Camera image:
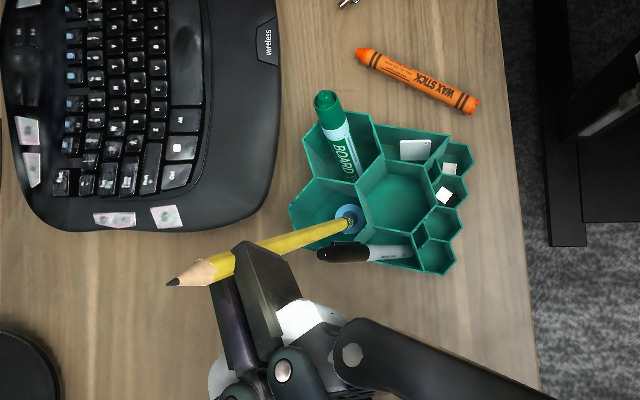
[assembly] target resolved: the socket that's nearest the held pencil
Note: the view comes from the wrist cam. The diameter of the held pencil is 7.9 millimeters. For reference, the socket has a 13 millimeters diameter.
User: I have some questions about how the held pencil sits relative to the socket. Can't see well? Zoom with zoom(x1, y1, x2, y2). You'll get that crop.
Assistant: zoom(320, 190, 420, 290)
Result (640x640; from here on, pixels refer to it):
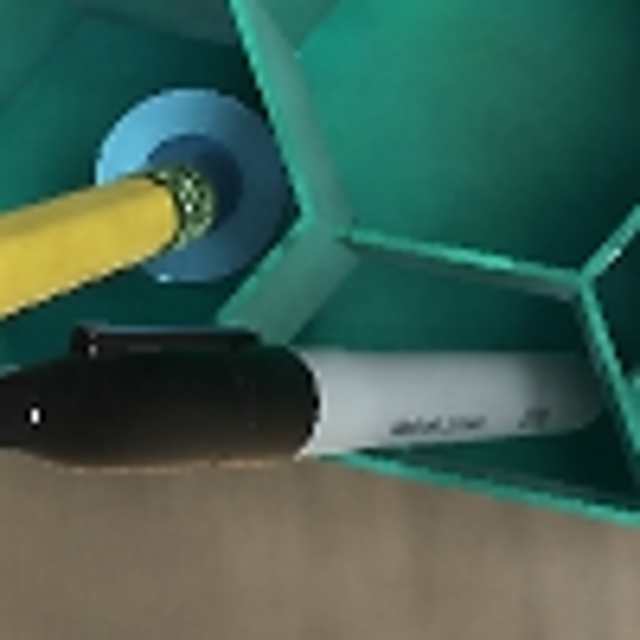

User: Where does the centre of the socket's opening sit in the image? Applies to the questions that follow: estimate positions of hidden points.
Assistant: (190,185)

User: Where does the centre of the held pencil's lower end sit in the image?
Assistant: (177,202)

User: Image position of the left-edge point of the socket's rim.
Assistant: (138,185)

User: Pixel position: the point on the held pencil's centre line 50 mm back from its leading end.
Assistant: (22,257)

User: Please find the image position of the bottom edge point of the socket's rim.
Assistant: (190,237)

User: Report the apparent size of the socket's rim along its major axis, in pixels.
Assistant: 104 px

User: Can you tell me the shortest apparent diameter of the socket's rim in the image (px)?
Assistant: 103 px

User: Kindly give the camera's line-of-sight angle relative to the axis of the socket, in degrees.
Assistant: 8.0 degrees

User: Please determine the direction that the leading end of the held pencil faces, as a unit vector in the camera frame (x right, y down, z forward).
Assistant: [0.30, -0.04, 0.95]

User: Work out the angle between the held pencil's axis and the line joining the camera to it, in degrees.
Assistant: 14.9 degrees

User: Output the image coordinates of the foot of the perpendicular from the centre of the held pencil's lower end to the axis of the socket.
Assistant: (73,118)

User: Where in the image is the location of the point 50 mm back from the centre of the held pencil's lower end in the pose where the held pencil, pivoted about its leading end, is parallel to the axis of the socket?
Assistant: (97,162)

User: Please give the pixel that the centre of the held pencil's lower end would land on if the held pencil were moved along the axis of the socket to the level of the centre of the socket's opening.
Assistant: (270,249)

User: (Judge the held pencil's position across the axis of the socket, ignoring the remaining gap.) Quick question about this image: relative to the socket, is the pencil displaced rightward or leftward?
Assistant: It's displaced rightward.

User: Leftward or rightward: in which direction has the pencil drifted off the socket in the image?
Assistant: Rightward

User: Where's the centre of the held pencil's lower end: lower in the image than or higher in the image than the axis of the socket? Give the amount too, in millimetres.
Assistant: Lower, 8 mm

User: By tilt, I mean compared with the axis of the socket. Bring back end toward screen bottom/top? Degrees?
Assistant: Toward screen top, 8.4°

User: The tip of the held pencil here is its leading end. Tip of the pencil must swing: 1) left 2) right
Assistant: 1

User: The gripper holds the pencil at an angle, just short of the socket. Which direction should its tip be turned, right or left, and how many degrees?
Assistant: Left, 7.0 degrees
